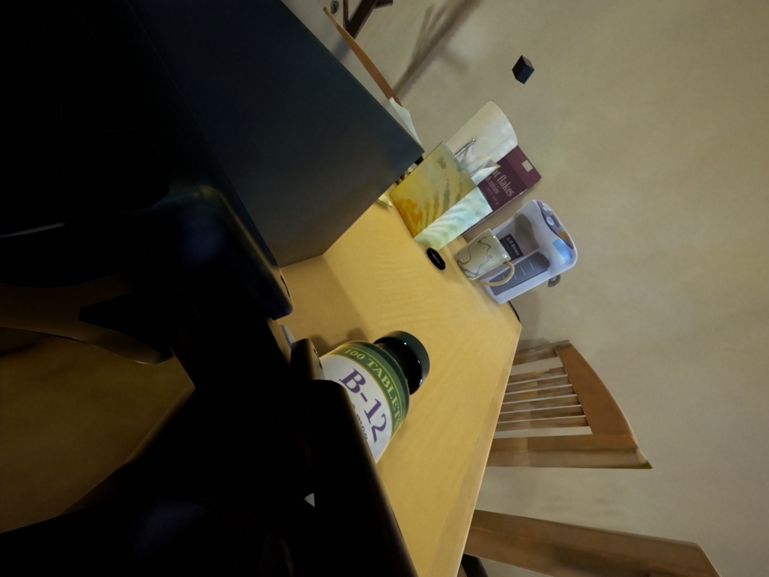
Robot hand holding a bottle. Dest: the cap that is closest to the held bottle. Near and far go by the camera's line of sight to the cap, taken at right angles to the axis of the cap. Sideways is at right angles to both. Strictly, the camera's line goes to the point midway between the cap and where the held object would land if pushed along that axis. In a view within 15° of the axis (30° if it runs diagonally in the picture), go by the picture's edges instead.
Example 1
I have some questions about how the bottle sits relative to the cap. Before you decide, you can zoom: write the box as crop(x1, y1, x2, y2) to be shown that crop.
crop(340, 320, 440, 420)
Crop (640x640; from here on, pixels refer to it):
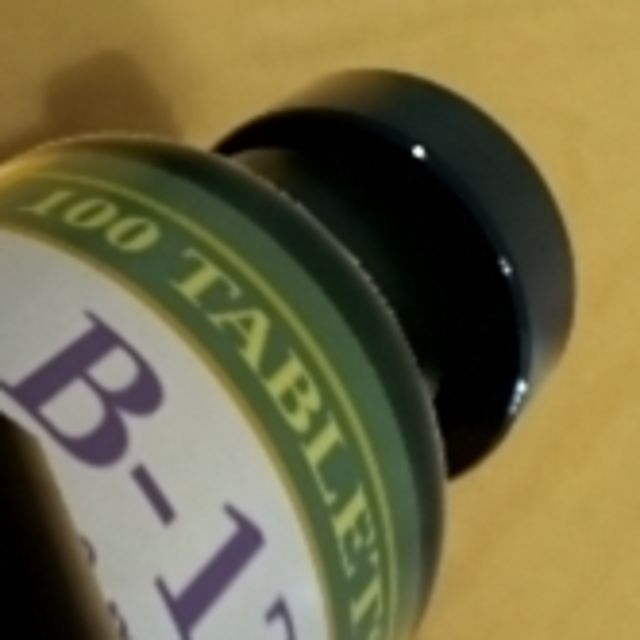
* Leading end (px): (301, 299)
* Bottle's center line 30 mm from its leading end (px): (124, 462)
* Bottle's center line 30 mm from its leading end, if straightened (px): (119, 461)
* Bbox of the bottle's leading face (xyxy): [169, 148, 447, 450]
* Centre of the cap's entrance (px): (334, 306)
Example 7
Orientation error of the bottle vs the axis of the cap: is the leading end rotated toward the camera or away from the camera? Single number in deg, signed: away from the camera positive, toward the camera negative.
1
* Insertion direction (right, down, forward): [0.49, -0.13, 0.86]
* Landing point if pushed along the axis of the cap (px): (306, 294)
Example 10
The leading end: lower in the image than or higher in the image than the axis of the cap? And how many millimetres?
Higher, 2.5 mm
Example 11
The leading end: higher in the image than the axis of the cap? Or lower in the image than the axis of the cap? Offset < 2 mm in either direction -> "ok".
Higher
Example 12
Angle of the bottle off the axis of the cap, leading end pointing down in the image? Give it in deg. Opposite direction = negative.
-1
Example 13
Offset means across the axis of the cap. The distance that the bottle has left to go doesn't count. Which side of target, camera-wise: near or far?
Far.
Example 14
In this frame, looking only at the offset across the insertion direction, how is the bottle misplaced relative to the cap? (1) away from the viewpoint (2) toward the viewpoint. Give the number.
1
